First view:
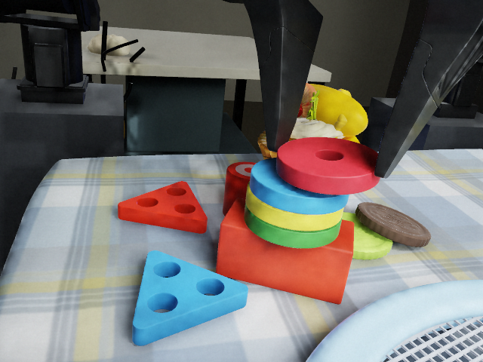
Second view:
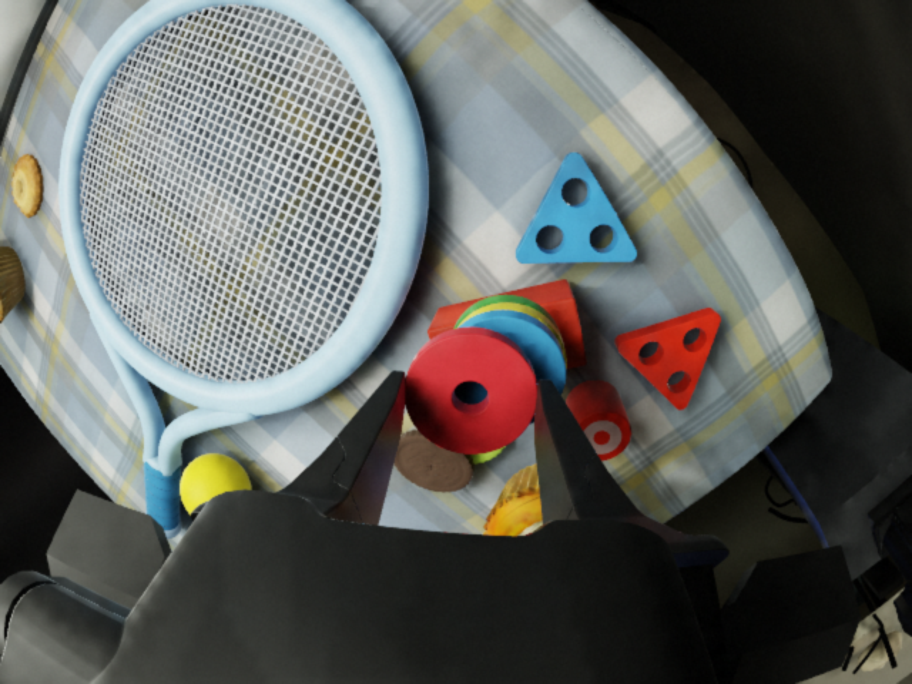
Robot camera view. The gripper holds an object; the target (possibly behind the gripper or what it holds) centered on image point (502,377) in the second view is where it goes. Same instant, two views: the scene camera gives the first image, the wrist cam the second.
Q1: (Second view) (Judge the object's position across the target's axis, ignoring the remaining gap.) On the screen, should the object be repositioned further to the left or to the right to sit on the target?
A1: It should be repositioned further to the right.

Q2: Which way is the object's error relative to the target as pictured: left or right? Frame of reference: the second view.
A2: Left

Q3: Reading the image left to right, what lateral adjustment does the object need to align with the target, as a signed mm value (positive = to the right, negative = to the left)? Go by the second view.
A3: +10.1 mm

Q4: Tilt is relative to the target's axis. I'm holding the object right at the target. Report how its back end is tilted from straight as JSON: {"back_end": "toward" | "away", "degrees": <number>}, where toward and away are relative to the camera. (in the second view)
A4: {"back_end": "toward", "degrees": 5}

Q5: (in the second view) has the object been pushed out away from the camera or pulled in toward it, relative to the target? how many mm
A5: pushed out away from the camera, 3.6 mm

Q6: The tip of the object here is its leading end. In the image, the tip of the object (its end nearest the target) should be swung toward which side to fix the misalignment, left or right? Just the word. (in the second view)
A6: right
